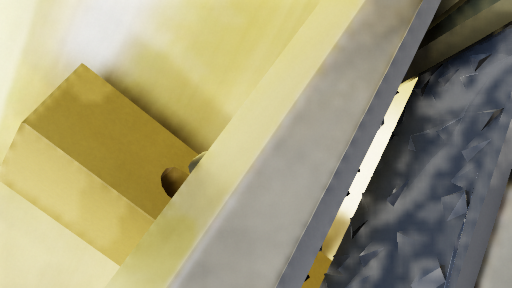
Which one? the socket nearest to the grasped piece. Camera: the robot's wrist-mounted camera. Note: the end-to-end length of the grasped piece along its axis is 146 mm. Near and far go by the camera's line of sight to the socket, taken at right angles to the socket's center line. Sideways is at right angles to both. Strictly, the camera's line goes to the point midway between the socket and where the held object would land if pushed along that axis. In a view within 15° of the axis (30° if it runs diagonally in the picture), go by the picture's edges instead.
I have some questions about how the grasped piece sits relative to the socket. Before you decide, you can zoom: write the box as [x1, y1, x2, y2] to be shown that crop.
[120, 140, 260, 280]
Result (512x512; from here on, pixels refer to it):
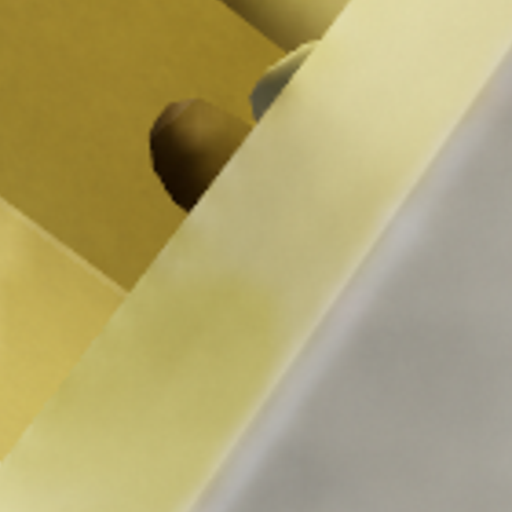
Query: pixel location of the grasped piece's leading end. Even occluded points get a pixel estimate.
(326, 150)
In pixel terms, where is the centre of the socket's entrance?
(237, 182)
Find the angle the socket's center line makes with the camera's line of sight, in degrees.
33°
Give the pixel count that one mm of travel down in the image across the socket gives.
13.9
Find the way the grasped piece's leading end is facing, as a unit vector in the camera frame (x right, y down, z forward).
[-0.52, 0.39, 0.76]
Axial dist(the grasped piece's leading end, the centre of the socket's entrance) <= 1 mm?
No
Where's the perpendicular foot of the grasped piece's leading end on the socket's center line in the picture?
(334, 106)
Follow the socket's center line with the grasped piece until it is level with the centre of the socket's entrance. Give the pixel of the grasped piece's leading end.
(228, 223)
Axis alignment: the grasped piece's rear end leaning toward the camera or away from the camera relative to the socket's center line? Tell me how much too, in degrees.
Toward, 1°
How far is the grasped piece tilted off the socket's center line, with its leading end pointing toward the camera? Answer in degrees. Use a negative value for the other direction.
-1
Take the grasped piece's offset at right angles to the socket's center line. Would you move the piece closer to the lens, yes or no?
No
